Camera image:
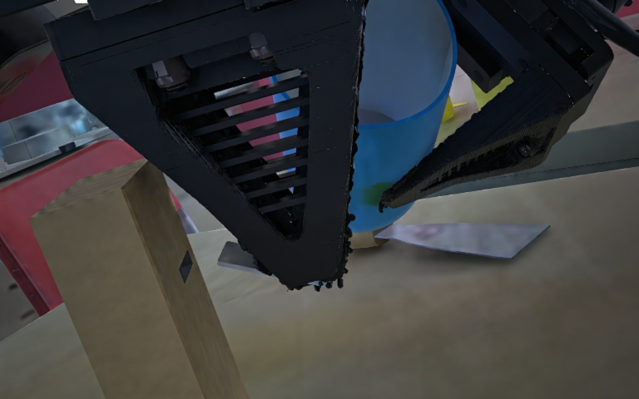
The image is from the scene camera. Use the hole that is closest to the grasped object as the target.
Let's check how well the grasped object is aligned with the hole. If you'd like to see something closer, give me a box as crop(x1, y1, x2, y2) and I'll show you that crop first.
crop(150, 190, 270, 310)
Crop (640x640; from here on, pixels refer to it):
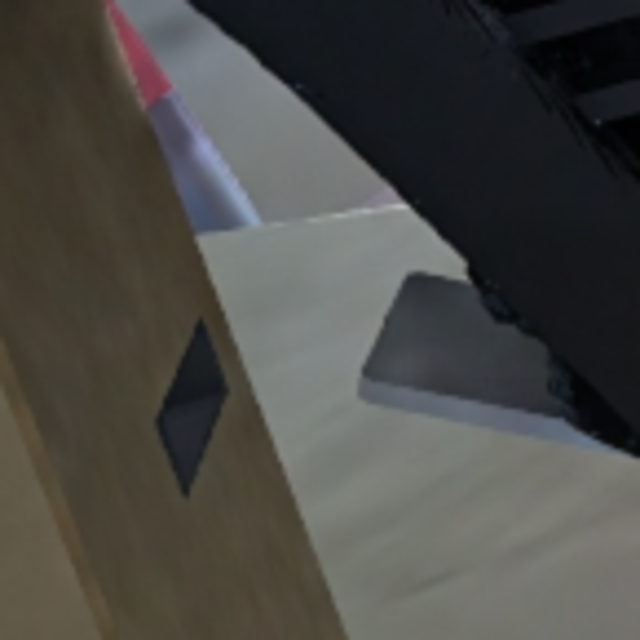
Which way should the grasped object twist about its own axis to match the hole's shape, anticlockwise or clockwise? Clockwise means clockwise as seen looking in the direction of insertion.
Clockwise
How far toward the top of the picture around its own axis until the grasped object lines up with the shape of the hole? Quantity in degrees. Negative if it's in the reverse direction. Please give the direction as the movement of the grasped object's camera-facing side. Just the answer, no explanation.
9
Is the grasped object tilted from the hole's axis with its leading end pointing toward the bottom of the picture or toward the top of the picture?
Up
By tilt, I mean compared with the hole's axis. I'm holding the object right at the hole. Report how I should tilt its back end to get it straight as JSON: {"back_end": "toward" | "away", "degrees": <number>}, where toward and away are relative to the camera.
{"back_end": "toward", "degrees": 3}
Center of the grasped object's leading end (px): (380, 333)
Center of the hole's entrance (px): (193, 404)
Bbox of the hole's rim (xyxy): [161, 330, 223, 484]
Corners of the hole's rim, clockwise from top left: (199, 330), (223, 391), (186, 484), (161, 419)
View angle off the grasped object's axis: 84°
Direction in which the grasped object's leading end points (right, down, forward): [-0.98, -0.20, 0.00]
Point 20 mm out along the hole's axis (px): (566, 282)
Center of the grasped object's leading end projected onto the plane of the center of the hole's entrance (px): (196, 393)
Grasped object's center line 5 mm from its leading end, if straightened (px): (472, 302)
